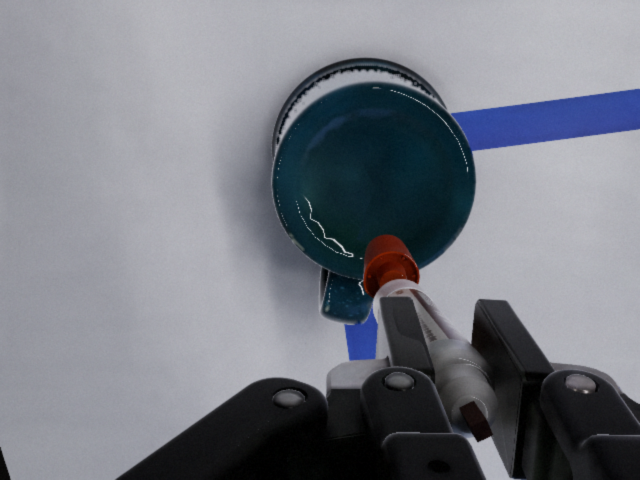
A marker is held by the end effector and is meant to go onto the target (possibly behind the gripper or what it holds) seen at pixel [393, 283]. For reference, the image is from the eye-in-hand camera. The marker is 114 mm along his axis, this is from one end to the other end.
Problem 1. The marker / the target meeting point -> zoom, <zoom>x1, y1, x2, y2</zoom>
<zoom>330, 230, 440, 340</zoom>
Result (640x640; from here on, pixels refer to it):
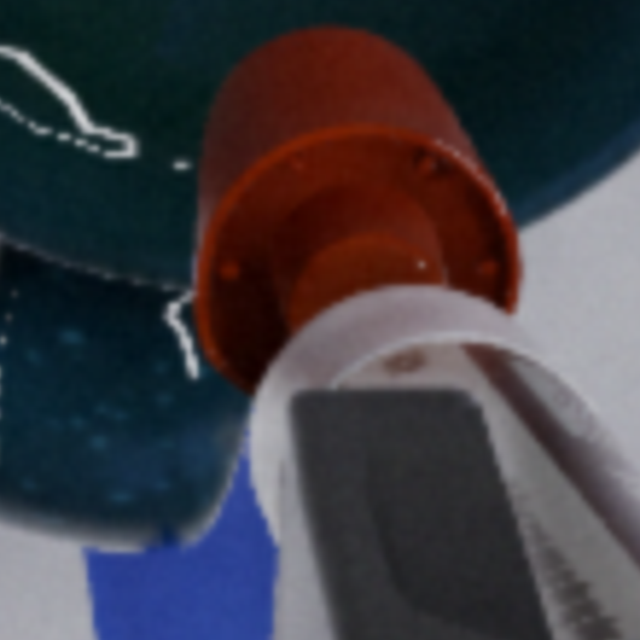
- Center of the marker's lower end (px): (410, 444)
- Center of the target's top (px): (369, 314)
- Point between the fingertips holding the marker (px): (636, 635)
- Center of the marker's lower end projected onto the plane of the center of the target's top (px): (403, 416)
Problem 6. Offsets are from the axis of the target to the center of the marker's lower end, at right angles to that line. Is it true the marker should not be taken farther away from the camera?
Yes
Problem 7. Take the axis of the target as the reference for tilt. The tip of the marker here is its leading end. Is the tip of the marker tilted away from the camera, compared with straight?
Yes
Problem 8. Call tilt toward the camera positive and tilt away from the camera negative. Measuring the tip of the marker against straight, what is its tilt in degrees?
-12°
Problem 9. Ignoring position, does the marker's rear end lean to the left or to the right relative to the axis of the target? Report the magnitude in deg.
Right, 4 degrees
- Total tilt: 13 degrees
